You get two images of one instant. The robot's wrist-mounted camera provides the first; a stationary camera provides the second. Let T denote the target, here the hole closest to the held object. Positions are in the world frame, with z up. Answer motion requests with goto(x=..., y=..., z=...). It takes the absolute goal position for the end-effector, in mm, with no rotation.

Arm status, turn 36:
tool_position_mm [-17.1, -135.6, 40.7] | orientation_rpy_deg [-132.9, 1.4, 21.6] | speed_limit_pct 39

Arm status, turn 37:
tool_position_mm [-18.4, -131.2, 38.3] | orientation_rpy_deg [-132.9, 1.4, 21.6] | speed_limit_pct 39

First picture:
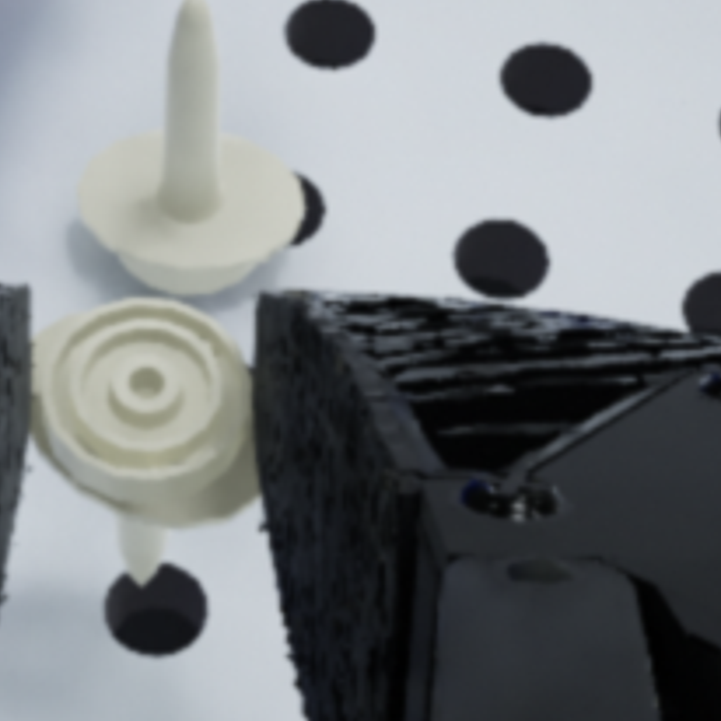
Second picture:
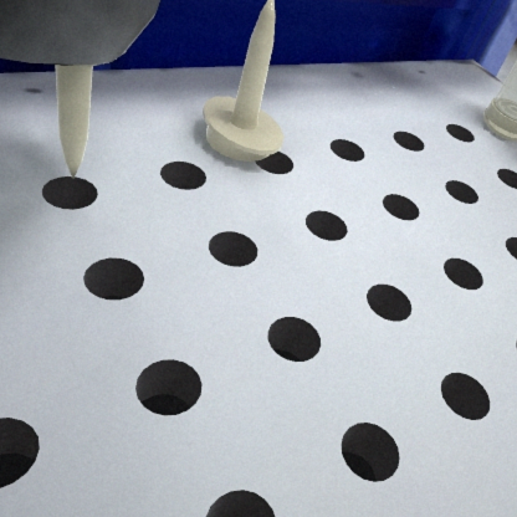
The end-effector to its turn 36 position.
goto(x=-17.1, y=-135.6, z=40.7)
